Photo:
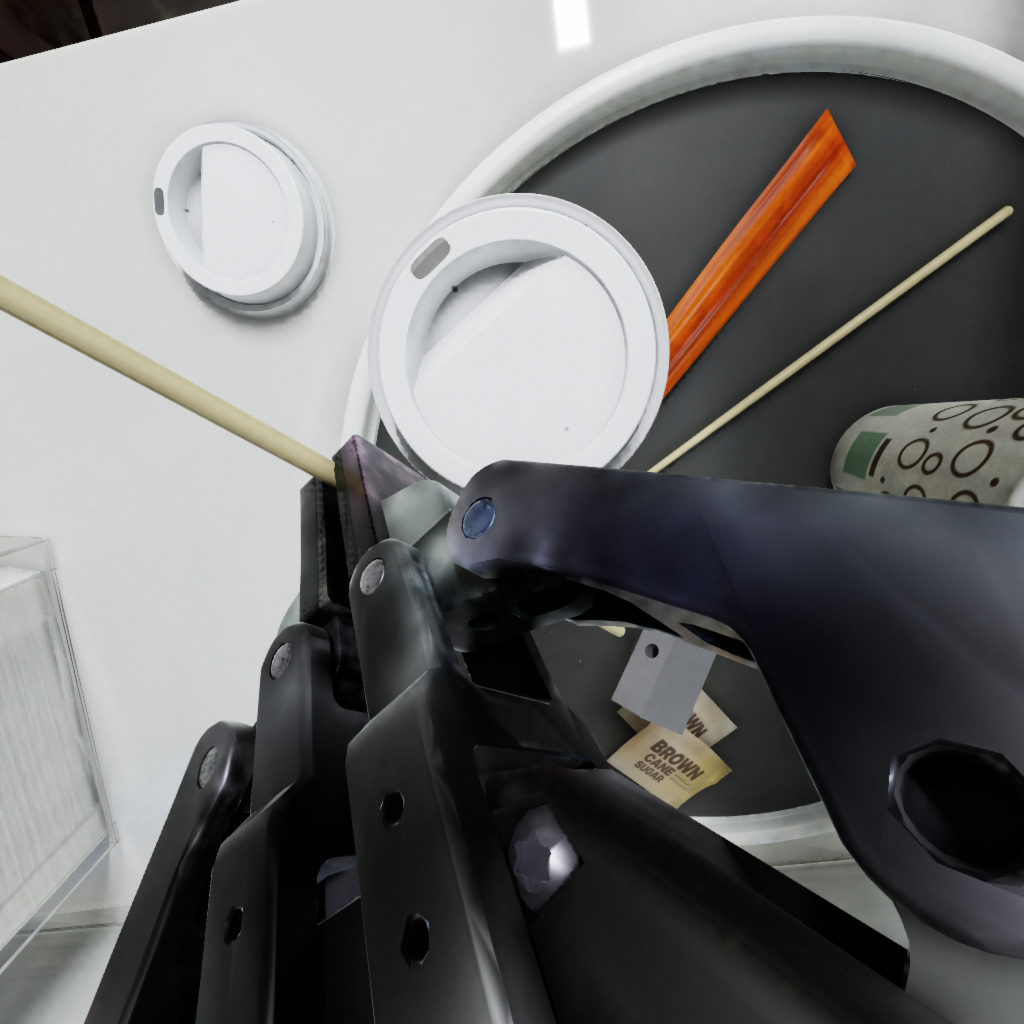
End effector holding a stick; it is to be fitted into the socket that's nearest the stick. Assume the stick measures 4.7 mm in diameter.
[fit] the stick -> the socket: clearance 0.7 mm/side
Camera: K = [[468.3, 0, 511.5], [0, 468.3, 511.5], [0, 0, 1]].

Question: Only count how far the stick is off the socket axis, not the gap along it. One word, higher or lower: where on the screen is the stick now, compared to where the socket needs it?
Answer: higher
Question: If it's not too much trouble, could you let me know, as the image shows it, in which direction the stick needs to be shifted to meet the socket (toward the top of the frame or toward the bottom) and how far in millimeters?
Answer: Toward the bottom of the frame, 3 mm
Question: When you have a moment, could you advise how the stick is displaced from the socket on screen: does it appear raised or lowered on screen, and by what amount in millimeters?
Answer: Raised, 3 mm
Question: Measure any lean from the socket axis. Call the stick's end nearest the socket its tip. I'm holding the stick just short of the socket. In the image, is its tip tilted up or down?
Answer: Up
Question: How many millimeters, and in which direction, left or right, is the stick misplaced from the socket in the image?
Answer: 4 mm, left
